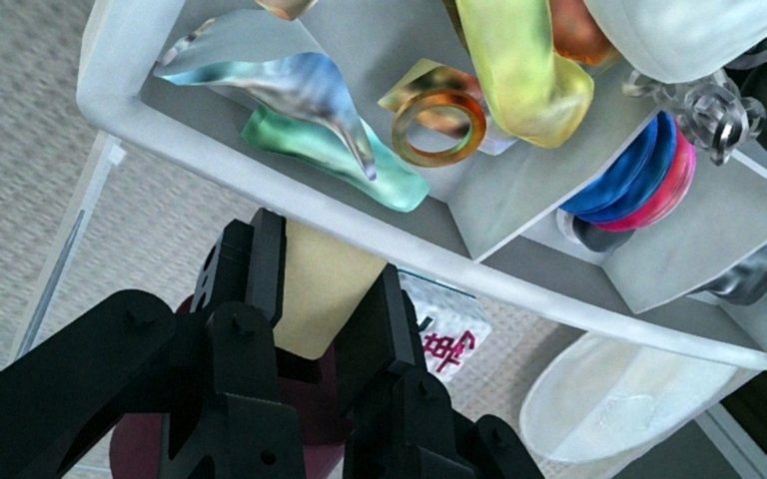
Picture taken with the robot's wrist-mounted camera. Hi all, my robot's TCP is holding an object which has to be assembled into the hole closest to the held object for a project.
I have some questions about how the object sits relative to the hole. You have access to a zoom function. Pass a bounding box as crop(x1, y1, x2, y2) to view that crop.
crop(110, 200, 350, 440)
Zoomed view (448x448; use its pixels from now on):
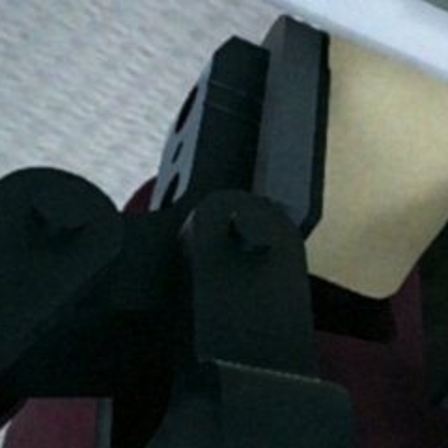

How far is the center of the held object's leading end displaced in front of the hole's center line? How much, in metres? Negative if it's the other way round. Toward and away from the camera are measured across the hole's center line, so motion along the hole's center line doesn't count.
0.010

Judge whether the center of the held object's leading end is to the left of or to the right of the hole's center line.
Left

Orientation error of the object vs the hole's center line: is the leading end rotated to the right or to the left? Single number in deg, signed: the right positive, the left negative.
-1

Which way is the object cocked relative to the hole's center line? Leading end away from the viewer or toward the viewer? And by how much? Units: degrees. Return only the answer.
0 degrees

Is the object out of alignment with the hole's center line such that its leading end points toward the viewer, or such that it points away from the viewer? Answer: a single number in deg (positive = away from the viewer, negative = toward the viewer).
0

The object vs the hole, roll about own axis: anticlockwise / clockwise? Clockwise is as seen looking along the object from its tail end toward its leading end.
Clockwise

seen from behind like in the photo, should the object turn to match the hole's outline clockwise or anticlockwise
anticlockwise
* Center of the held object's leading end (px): (311, 244)
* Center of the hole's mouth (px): (317, 293)
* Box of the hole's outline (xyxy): [231, 237, 402, 348]
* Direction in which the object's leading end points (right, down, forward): [-0.52, 0.76, 0.39]
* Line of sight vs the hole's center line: 54 degrees
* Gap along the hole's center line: 0.014 m
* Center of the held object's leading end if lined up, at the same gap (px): (358, 229)
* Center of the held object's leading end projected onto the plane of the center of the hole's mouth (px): (269, 311)
